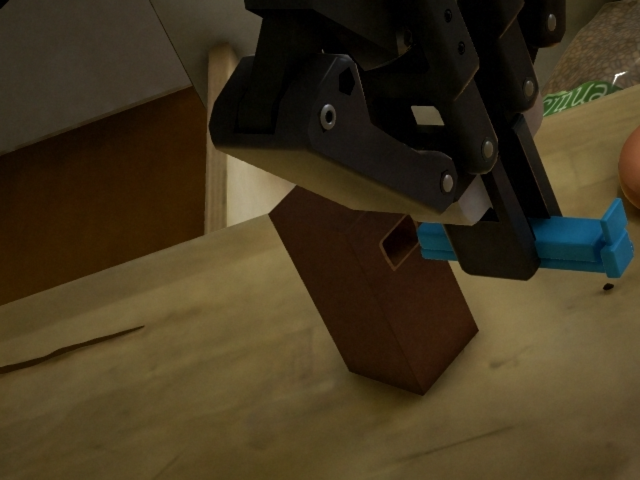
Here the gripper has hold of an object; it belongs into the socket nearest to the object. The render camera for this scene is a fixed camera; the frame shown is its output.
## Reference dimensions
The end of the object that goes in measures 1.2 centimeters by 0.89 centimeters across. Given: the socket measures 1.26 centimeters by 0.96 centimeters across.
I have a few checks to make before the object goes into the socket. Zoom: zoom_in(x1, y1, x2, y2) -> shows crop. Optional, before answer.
zoom_in(340, 70, 620, 350)
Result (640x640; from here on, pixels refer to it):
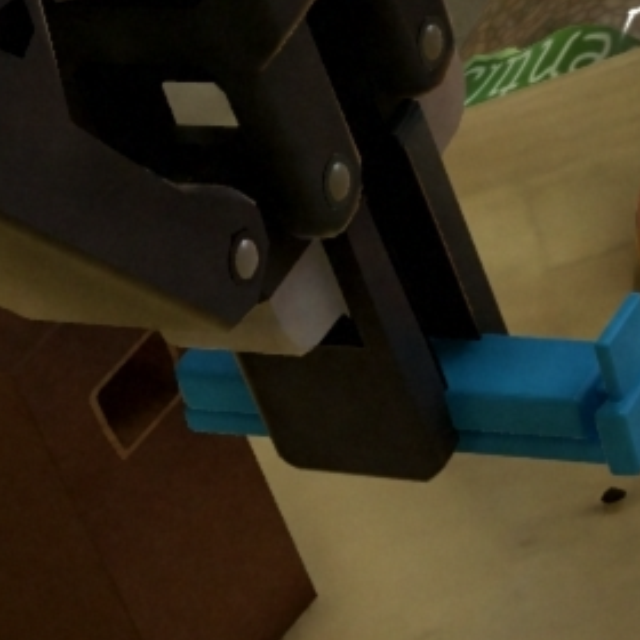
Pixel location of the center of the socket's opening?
(140, 390)
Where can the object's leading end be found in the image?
(199, 374)
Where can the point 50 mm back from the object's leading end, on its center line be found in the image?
(584, 401)
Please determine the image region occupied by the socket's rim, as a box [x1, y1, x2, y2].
[97, 330, 178, 446]
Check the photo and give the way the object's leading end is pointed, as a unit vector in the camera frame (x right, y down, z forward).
[-0.80, -0.06, 0.60]
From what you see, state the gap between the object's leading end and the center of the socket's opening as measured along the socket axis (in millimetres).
8.0 mm
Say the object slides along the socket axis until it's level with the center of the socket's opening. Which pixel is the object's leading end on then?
(149, 362)
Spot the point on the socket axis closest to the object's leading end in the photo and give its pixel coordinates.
(190, 403)
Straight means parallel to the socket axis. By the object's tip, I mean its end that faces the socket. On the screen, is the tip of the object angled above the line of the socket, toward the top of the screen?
No
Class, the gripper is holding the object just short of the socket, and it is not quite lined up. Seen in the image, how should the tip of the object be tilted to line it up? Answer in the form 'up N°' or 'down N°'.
up 8°
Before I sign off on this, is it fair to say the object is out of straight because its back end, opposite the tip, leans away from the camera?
Yes
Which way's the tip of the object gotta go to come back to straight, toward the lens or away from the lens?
Away
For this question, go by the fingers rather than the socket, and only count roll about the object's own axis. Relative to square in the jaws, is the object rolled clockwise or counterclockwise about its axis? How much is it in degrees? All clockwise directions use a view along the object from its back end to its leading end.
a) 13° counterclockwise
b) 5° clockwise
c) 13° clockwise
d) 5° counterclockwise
b
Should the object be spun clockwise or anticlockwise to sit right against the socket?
anticlockwise
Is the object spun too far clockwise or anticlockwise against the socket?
clockwise
